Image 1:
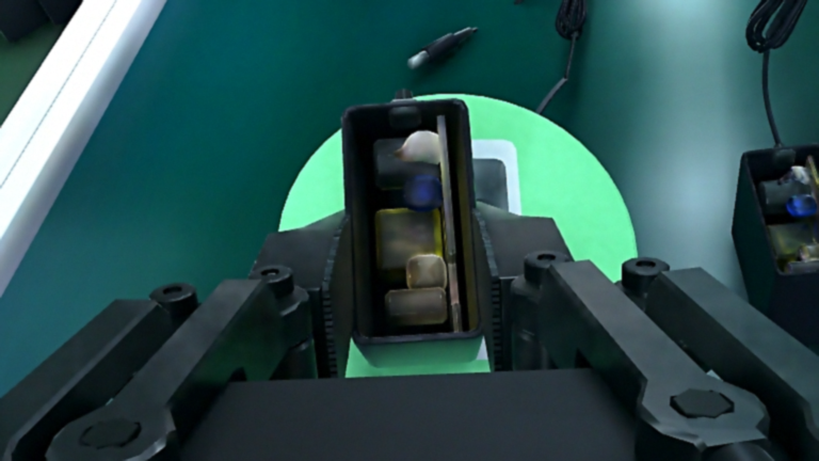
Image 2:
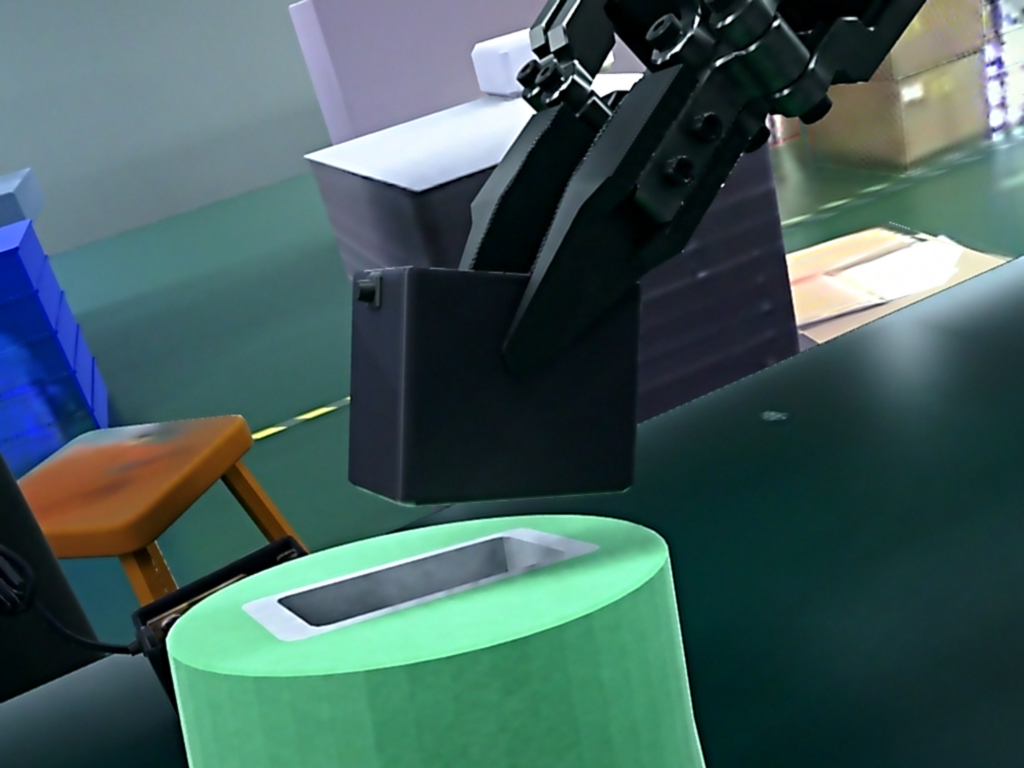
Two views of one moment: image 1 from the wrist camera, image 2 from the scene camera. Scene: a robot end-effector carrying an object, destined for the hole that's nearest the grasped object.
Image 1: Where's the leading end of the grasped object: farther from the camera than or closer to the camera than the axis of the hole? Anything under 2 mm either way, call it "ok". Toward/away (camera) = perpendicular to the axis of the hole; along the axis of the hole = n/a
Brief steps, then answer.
Image 1: leading end at (417, 262), hole at (458, 242)
Image 2: leading end at (492, 489), hole at (421, 576)
Let g be the gap along the axis, d the offset away from image 1's camera, and s the offset to the right in image 1
s ≈ -9.5 mm
In image 1 it looks -6.7 mm out along the axis: 0.43 g + 0.9 d + 0.04 s = -6.7
In image 2 it looks 13.4 mm out along the axis: 0.97 g - 0.05 d + 0.24 s = 13.4
Solving: g = 15.4 mm, d = -14.4 mm
Final answer: closer
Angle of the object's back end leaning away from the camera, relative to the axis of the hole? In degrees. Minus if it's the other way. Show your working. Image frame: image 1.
If it were straight, the object would be seen about 24° from end-on
It's seen about 13° from end-on
Its back end leans 24 - 13 = 11° closer to the camera, so its leading end points farther from the camera
Final answer: -11
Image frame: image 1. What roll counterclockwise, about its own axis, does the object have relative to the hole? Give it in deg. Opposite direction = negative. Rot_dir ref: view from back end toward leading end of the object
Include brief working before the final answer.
Across its leading end, its midline runs from (363, 266) to (471, 259)
Matched to the hole, that would run from (363, 264) to (471, 261)
So it's rolled about 3° counterclockwise
Final answer: 3
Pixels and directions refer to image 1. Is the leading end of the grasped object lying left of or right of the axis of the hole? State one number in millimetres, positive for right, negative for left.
-9.5
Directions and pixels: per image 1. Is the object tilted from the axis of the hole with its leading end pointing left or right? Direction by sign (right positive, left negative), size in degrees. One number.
2
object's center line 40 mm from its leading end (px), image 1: (410, 216)
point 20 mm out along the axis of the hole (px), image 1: (465, 208)
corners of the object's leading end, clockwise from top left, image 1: (358, 169), (463, 162), (479, 362), (367, 369)
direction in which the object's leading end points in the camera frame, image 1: [0.04, 0.27, 0.96]
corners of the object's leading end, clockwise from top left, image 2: (343, 486), (563, 474), (639, 493), (401, 509)
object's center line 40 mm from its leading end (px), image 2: (499, 276)
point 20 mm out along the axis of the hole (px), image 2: (404, 475)
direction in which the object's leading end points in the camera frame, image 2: [-0.03, 1.00, 0.05]
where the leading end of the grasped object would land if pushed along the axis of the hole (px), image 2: (505, 568)
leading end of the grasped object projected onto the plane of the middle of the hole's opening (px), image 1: (414, 286)
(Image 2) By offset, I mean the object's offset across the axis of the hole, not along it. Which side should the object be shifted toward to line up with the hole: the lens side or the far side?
the far side
